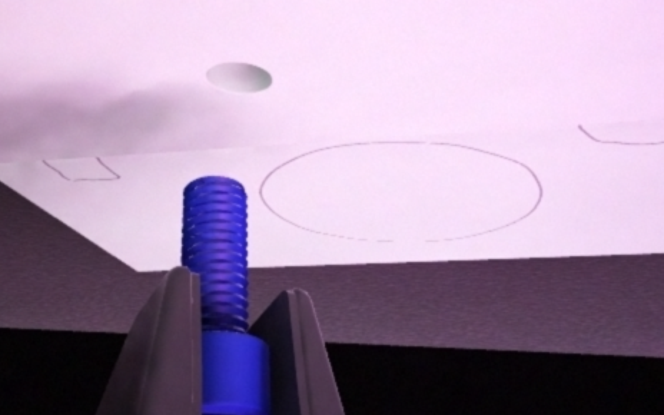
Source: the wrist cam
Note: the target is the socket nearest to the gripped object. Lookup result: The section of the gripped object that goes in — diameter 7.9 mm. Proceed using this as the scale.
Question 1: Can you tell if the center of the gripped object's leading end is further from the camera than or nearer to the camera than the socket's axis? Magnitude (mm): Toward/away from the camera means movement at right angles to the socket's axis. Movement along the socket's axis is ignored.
2.1 mm nearer
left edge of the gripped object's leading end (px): (182, 191)
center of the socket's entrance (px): (239, 79)
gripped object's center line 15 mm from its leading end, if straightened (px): (203, 313)
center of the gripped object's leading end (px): (215, 192)
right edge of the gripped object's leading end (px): (247, 192)
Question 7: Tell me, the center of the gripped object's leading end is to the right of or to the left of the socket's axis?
left
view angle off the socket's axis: 62°
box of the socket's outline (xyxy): [207, 63, 271, 94]
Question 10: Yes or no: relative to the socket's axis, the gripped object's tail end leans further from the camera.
no
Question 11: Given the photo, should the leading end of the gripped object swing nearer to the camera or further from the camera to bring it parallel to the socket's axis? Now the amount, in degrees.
9° nearer
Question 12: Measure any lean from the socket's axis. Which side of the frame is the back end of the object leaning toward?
Right
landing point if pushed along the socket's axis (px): (227, 70)
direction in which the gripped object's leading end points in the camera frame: [-0.07, -0.81, 0.59]
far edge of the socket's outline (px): (237, 93)
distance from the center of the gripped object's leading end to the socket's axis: 2.7 mm
